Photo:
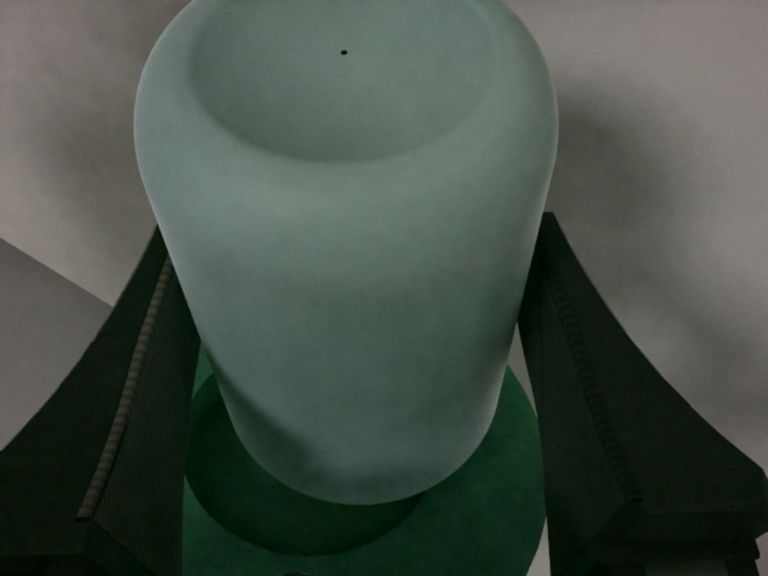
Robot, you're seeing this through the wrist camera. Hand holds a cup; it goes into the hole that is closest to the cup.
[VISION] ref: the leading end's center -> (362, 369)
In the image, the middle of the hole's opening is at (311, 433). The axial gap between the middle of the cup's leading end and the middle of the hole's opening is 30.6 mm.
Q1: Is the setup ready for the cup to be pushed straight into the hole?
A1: No. Swing the cup's rear end 6° right and 12° to the far side, pivoting on its leading end. Move the cup 12 mm left and 1 mm to the near side. Then guide it straight in.
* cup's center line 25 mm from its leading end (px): (359, 320)
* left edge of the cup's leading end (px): (228, 359)
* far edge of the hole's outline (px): (326, 338)
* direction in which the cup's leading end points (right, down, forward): [0.00, 0.55, 0.83]
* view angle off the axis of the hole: 33°
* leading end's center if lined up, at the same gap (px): (317, 367)
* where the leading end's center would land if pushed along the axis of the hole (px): (351, 434)
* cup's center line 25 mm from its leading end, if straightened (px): (373, 305)
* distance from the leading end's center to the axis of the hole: 12 mm
